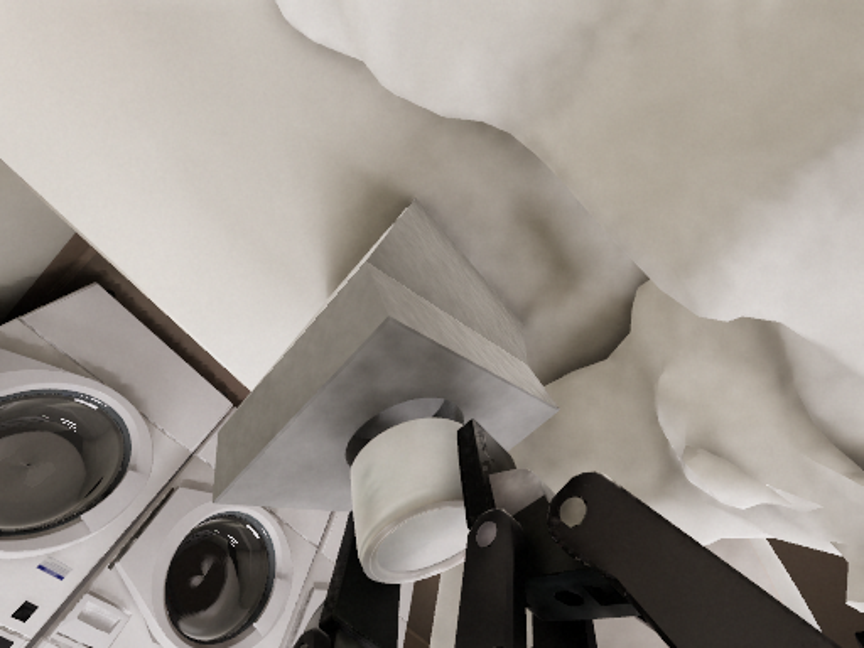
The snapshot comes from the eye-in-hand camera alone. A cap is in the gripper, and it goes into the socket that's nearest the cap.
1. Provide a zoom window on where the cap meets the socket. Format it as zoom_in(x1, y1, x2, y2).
zoom_in(290, 330, 560, 600)
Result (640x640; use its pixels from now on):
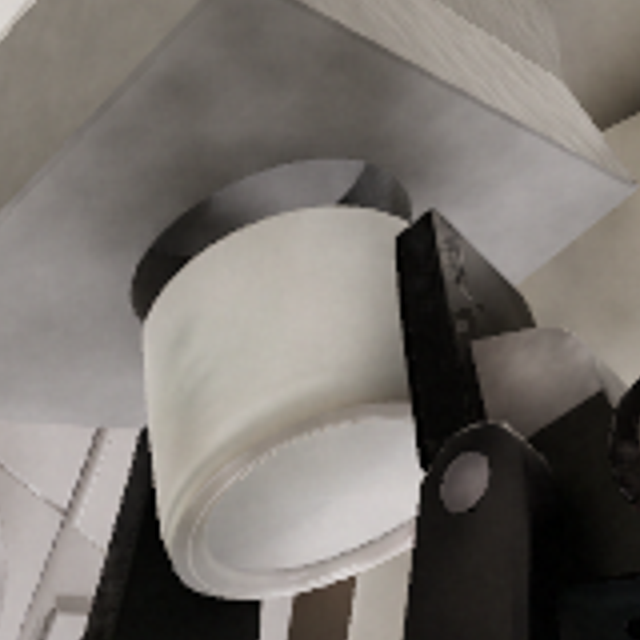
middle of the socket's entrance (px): (280, 258)
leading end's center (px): (300, 311)
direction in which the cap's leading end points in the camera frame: [-0.25, -0.56, 0.79]
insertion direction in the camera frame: [-0.34, -0.62, 0.70]
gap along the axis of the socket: 10 mm
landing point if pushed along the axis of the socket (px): (279, 251)
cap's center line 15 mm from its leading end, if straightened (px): (335, 411)
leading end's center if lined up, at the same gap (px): (301, 318)

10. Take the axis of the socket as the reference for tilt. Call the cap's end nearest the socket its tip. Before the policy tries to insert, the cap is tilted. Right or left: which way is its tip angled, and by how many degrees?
Right, 4 degrees

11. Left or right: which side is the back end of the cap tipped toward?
Left

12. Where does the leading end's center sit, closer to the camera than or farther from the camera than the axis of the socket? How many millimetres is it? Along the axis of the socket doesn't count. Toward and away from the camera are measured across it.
2 mm closer

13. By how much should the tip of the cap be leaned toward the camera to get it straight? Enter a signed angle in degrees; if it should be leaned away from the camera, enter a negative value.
7°

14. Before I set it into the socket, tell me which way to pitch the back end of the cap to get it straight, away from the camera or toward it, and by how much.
Away from the camera by 7°
